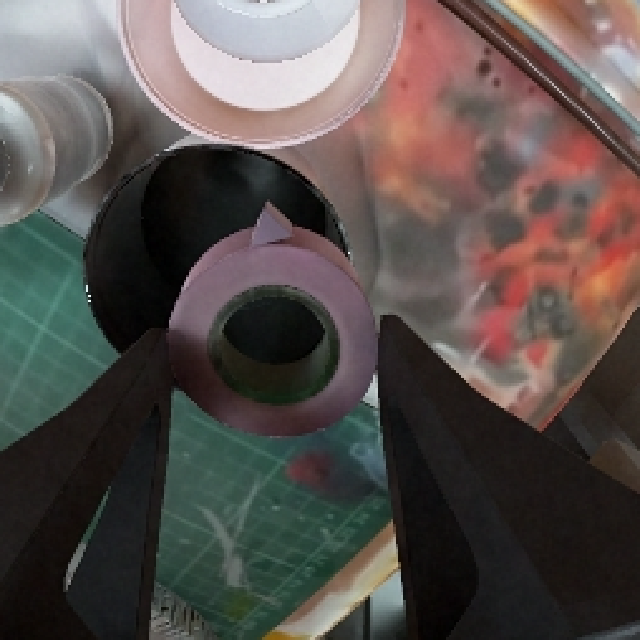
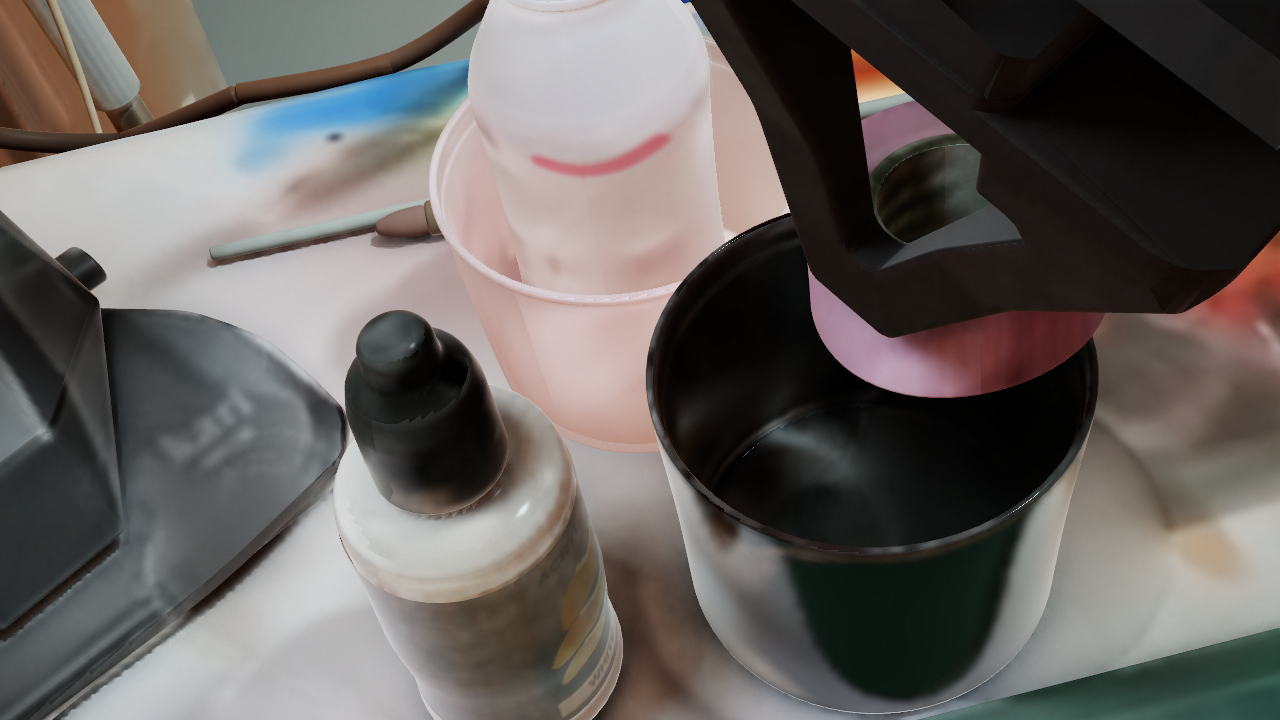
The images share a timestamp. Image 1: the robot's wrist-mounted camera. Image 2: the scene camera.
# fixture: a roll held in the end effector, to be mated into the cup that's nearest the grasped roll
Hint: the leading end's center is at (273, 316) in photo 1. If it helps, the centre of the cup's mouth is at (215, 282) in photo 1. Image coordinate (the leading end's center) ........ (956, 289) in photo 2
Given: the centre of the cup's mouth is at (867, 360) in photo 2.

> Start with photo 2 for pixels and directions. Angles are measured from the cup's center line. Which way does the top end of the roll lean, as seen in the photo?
Left

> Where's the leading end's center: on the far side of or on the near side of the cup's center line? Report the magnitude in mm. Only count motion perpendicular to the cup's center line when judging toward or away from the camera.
7.6 mm to the far side

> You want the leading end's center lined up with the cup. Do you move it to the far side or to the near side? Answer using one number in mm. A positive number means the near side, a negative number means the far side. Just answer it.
7.6

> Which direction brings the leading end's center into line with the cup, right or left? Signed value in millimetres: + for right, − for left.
-12.3

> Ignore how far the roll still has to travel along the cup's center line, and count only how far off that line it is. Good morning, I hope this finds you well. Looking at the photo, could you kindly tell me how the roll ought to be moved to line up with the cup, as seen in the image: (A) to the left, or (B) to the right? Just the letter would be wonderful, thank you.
A
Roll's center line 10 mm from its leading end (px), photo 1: (272, 331)
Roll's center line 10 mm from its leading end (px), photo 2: (953, 238)
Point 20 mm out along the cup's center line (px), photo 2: (866, 269)
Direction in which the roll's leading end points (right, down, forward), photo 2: [0.19, 0.67, 0.72]
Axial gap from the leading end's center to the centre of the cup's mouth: 7.5 mm
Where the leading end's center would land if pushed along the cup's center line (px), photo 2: (953, 322)
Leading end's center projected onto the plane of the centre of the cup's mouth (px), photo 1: (273, 302)
